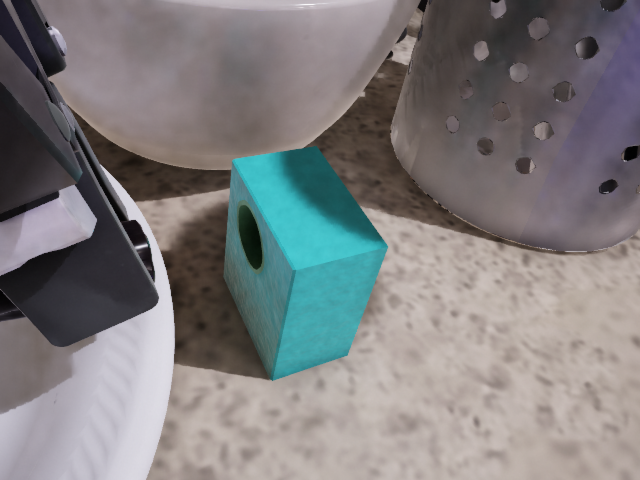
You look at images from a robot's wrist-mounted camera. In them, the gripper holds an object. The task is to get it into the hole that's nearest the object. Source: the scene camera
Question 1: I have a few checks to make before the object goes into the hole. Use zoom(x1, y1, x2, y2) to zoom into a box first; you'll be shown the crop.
zoom(50, 80, 300, 330)
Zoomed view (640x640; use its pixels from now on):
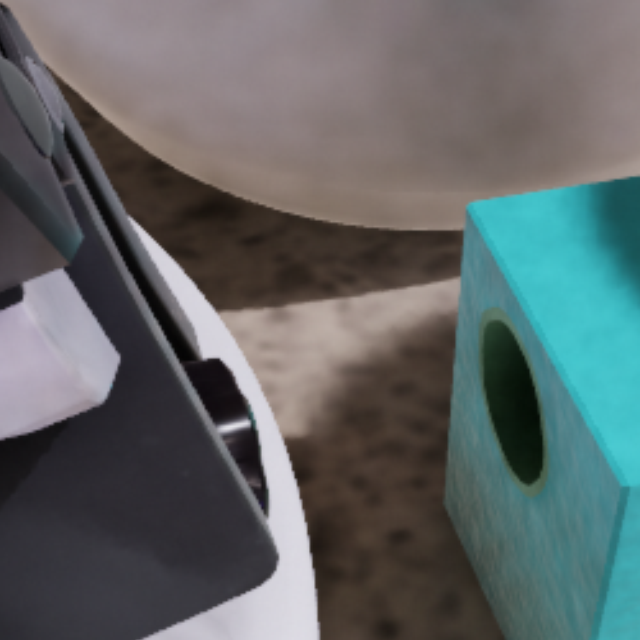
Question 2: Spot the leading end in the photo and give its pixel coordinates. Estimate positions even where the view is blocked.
(250, 450)
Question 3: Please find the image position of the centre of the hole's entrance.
(511, 402)
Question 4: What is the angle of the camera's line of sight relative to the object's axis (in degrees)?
81°
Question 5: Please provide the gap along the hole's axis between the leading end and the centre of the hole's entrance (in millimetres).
27.9 mm
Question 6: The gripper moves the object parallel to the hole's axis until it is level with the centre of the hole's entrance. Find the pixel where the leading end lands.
(552, 384)
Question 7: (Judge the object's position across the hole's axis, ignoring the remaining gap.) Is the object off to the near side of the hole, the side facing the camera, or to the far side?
near
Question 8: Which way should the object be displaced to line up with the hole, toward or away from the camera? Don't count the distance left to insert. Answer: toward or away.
away
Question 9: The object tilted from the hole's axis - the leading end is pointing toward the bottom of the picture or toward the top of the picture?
Down
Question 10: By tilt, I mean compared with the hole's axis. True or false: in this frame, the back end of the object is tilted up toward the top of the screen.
True
